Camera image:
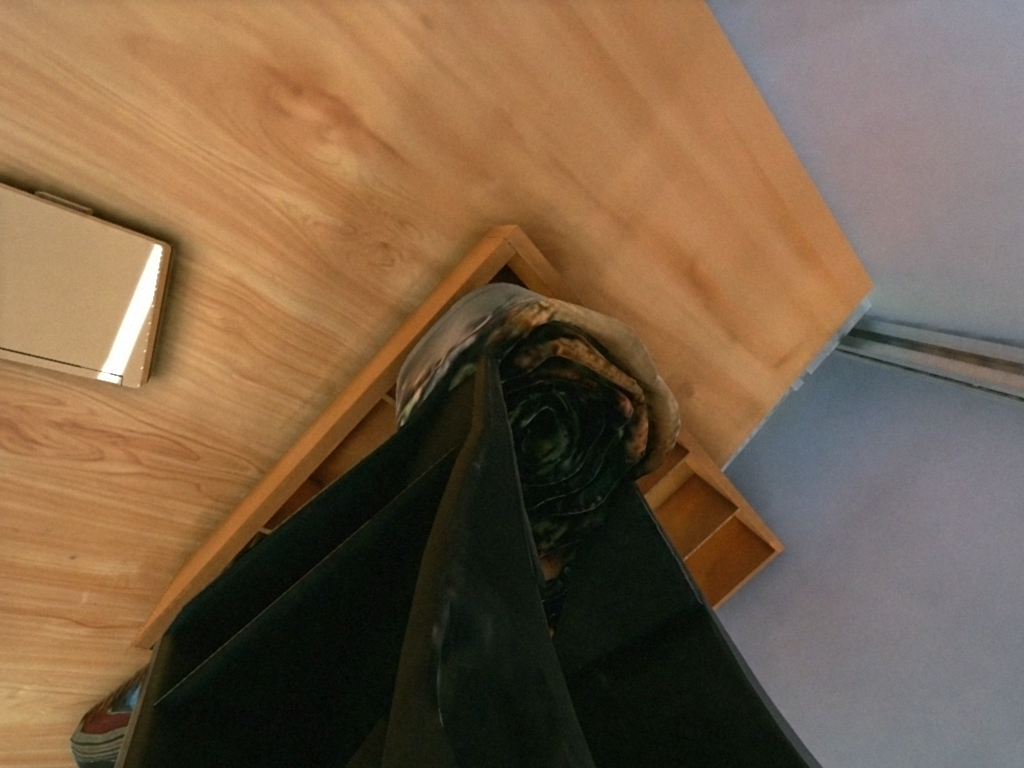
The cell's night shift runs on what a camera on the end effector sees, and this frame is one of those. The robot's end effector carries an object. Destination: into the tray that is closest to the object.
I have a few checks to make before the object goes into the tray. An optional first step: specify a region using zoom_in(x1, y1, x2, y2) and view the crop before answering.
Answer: zoom_in(240, 30, 740, 530)
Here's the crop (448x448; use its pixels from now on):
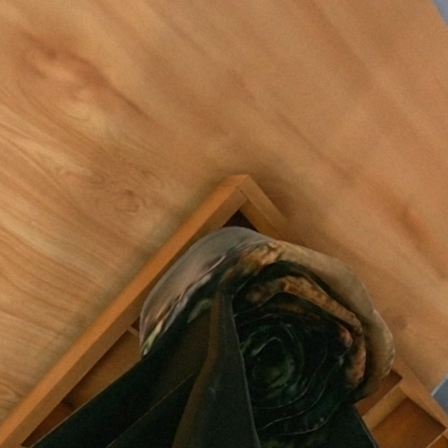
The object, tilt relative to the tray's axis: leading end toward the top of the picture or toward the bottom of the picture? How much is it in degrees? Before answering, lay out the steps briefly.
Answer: Leading end at (232, 317)
50 mm back along its center line: (266, 366)
If it were straight, that would be at (266, 368)
The difference has a component of 2.0 px toward the top of the picture
At about 2.32 px/mm, that's 2.0 / 2.32 = 0.9 mm
Its back end leans asin(0.9 / 50) = 1° that way, so its leading end points toward the bottom of the picture
Answer: Down, 1 degree
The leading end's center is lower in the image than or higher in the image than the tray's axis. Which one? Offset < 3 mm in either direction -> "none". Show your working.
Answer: Leading end at (232, 317), tray at (245, 315)
Gap along the axis ≈ 3.1 mm
Pushed straight in, it lands at (230, 314)
Its miss has a component of 1.8 px toward the top of the picture
Scale that way ≈ 1.77 px/mm
Offset = 1.8 / 1.77 = 1.0 mm
Answer: none
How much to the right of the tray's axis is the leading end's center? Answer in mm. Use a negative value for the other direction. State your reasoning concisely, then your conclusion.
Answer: Leading end at (232, 317), tray at (245, 315)
Gap along the axis ≈ 3.1 mm
Pushed straight in, it lands at (230, 314)
Its miss has a component of 14.5 px to the left
Scale that way ≈ 1.87 px/mm
Offset = 14.5 / 1.87 = 7.8 mm
Answer: -7.8
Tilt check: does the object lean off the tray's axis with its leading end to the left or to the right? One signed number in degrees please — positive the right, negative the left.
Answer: 0
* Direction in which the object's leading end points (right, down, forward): [-0.29, -0.36, 0.89]
